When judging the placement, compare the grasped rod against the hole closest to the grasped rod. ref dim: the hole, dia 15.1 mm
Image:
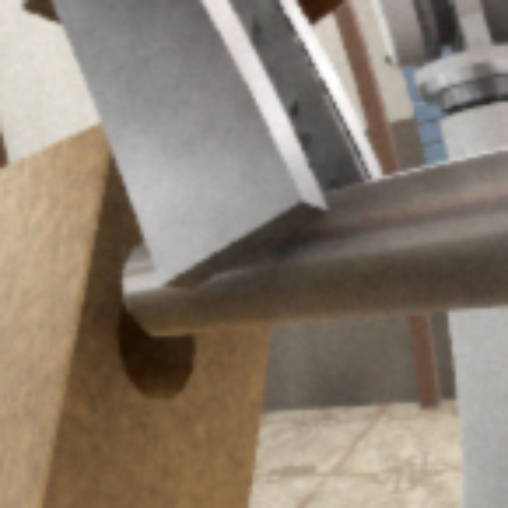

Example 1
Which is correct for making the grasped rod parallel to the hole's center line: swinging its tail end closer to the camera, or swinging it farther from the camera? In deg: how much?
Farther, 1°
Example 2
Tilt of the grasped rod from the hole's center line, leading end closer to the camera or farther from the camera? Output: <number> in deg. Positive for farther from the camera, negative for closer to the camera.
+1
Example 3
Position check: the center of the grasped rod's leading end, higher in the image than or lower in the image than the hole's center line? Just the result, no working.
Higher
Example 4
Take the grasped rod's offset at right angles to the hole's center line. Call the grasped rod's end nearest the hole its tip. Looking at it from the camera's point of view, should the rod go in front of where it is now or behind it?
behind
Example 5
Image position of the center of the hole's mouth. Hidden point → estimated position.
(159, 340)
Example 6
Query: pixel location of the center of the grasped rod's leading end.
(146, 291)
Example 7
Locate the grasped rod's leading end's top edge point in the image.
(138, 244)
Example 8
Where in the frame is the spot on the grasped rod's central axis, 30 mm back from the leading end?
(388, 247)
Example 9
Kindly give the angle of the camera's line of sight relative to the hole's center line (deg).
51°
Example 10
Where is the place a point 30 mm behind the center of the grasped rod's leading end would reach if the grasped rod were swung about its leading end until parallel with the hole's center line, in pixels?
(389, 247)
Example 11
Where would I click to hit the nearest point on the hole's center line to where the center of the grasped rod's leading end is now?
(172, 338)
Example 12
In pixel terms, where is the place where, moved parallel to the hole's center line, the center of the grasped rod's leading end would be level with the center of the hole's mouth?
(132, 293)
